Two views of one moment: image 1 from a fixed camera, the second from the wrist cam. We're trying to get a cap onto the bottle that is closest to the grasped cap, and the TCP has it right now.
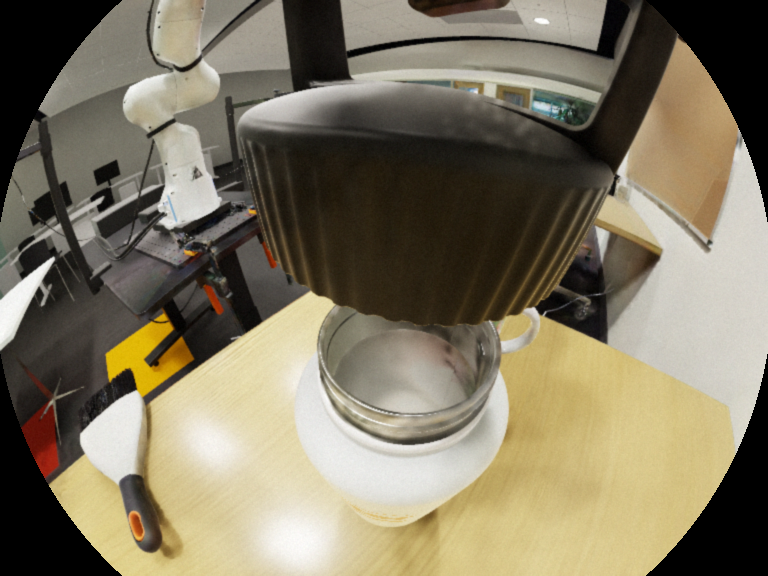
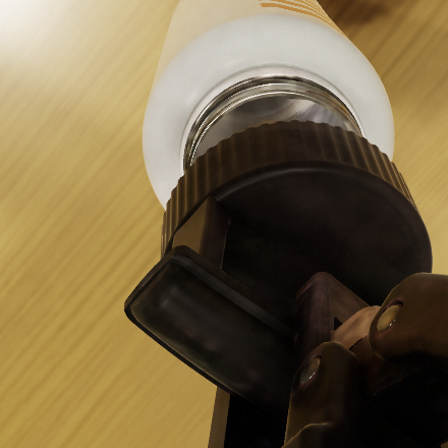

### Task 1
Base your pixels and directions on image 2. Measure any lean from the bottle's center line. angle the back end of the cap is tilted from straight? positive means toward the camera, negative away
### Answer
-11°
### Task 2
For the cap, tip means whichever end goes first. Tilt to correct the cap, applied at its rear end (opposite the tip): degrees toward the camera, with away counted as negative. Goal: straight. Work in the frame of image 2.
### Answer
11°
